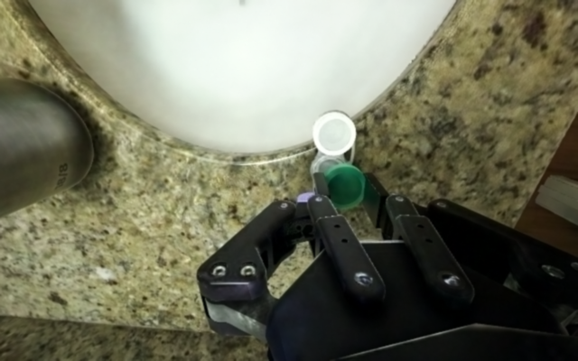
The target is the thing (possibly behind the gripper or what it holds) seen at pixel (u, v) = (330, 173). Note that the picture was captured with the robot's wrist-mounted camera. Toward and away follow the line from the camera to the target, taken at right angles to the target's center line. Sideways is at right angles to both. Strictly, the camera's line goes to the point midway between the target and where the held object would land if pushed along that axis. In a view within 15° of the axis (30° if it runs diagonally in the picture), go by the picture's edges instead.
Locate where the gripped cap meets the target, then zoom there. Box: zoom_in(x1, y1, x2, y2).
zoom_in(280, 130, 380, 230)
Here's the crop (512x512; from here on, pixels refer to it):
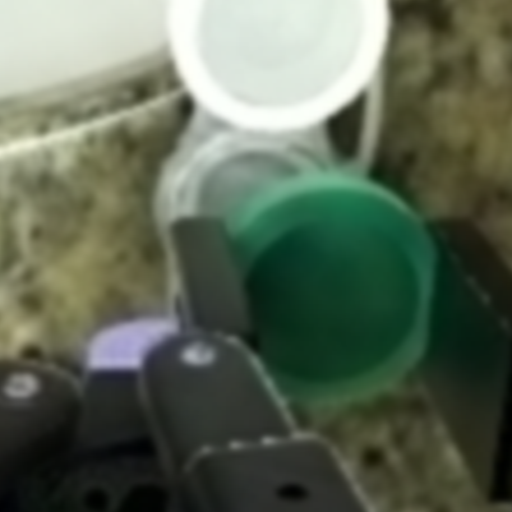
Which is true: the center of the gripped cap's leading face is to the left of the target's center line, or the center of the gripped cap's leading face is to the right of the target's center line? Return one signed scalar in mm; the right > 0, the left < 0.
5
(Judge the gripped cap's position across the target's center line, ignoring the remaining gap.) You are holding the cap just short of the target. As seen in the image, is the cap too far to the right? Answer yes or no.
Yes
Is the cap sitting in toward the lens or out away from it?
out
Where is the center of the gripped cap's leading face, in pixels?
[317, 277]
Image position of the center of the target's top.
[259, 222]
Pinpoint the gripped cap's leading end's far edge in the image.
[352, 369]
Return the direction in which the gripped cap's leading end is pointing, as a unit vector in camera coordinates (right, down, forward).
[0.03, -0.35, 0.94]
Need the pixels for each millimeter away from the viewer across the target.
6.0
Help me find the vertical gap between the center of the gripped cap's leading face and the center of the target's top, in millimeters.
19 mm
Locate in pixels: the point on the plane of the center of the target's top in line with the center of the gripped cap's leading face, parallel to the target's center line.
[295, 225]
